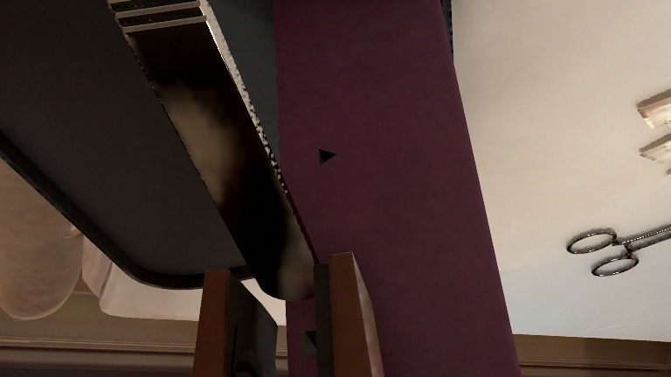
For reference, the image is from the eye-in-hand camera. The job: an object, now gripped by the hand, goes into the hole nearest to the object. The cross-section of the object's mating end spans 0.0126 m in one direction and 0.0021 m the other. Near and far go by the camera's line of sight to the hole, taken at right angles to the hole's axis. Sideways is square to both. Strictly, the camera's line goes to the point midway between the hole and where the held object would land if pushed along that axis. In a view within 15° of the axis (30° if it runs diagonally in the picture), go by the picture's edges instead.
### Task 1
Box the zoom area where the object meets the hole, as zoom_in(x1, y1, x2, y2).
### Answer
zoom_in(200, 117, 460, 377)
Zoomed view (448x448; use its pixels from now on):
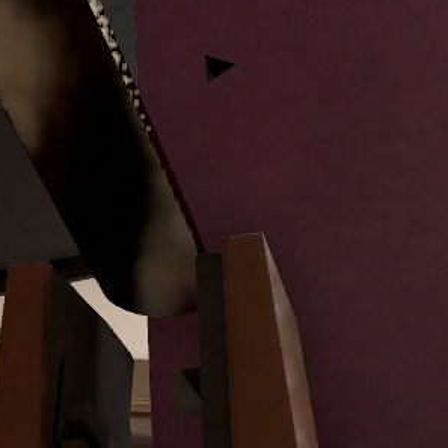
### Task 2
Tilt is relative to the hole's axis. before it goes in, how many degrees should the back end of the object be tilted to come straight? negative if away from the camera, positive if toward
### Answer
+4.9°
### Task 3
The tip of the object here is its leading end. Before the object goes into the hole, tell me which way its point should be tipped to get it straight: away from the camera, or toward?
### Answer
Away
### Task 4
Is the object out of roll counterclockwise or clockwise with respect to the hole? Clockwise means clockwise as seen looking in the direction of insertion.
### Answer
clockwise
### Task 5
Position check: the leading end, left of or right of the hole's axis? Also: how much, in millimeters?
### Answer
3 mm left
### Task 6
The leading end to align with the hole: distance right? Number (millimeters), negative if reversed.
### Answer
3
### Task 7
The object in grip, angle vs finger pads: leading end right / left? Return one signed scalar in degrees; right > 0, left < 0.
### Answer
-0.2
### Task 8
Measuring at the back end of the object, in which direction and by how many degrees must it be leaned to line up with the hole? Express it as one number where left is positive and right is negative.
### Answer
+3.1°
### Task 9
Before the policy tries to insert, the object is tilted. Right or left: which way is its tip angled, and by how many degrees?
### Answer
Left, 3.1 degrees
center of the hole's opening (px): (241, 383)
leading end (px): (171, 309)
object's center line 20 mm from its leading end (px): (128, 218)
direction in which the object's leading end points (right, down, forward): [0.18, 0.59, 0.79]
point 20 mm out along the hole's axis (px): (212, 332)
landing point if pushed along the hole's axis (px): (225, 395)
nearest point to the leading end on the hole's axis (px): (191, 295)
